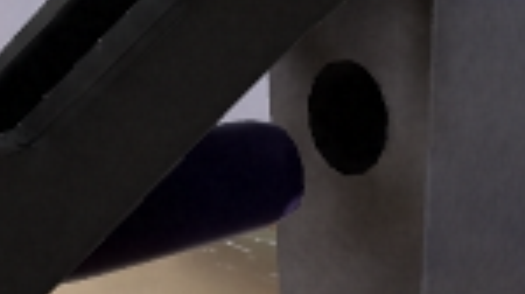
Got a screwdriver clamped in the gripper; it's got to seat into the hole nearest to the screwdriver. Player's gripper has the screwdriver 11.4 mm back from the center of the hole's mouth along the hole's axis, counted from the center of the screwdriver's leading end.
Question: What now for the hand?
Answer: Move the screwdriver 4.5 mm toward the top of the picture. Then push it straight in.
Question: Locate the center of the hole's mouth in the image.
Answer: [345, 119]
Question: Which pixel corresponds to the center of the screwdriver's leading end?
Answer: [281, 168]
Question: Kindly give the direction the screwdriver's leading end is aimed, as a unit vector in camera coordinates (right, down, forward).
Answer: [0.74, -0.25, 0.62]
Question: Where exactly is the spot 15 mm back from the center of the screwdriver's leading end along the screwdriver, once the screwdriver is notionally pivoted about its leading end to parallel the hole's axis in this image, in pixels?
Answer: [171, 193]
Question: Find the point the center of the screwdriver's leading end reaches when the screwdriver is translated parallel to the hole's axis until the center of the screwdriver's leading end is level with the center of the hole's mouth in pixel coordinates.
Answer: [348, 153]
